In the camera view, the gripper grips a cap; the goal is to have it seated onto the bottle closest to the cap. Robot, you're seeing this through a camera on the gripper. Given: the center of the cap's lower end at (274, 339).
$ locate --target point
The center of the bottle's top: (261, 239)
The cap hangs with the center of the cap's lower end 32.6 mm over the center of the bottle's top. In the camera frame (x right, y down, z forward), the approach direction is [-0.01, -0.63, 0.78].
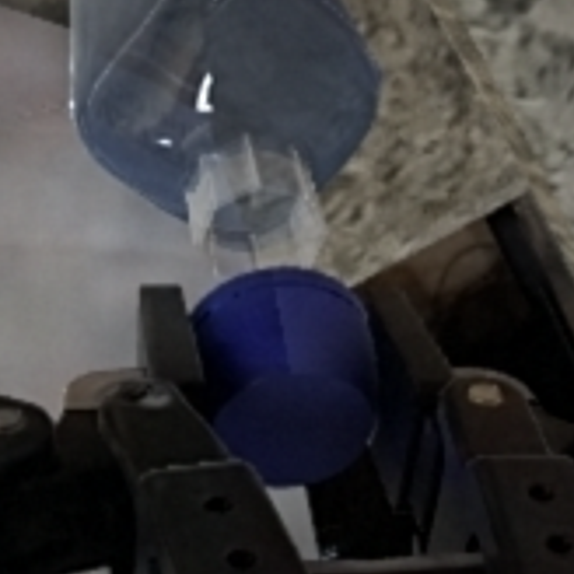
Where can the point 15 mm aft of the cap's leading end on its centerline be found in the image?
(286, 403)
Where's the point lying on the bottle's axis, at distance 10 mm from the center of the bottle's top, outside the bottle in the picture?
(268, 272)
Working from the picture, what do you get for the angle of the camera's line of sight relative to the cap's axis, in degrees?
42
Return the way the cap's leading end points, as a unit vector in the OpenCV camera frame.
[0.01, -0.60, 0.80]
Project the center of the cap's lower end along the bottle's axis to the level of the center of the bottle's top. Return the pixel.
(250, 220)
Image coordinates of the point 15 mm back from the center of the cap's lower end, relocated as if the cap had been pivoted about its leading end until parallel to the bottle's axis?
(287, 406)
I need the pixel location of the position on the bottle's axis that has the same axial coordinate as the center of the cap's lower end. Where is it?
(286, 358)
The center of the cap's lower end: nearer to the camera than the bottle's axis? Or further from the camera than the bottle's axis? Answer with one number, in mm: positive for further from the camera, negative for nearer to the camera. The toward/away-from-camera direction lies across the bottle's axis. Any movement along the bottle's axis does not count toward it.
-5.0
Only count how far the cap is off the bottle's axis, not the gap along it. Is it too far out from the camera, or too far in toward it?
Too far in toward the camera, 5.0 mm.
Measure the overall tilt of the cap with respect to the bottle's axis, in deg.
3
